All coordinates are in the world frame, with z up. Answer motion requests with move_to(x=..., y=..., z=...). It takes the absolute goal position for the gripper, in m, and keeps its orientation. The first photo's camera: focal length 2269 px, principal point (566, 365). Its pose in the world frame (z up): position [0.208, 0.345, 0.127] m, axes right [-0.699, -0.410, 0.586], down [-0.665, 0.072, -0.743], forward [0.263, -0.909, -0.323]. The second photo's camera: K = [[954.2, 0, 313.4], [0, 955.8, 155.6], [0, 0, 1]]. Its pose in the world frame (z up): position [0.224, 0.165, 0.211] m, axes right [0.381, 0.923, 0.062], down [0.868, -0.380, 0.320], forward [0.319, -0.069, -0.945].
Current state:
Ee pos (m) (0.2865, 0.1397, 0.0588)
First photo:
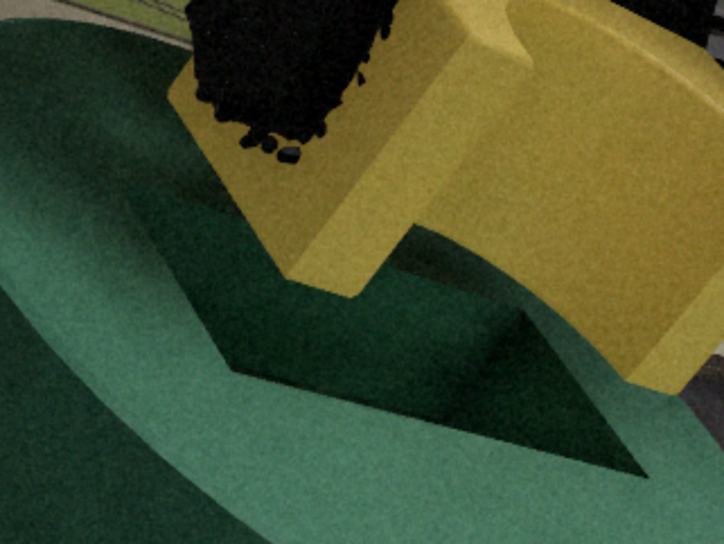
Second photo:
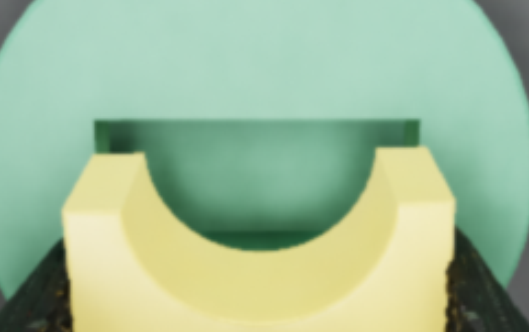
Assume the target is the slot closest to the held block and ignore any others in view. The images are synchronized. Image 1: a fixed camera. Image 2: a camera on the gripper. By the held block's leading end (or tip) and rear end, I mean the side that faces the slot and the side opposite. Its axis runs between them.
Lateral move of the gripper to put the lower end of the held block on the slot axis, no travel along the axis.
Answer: move_to(x=0.2844, y=0.1398, z=0.0588)
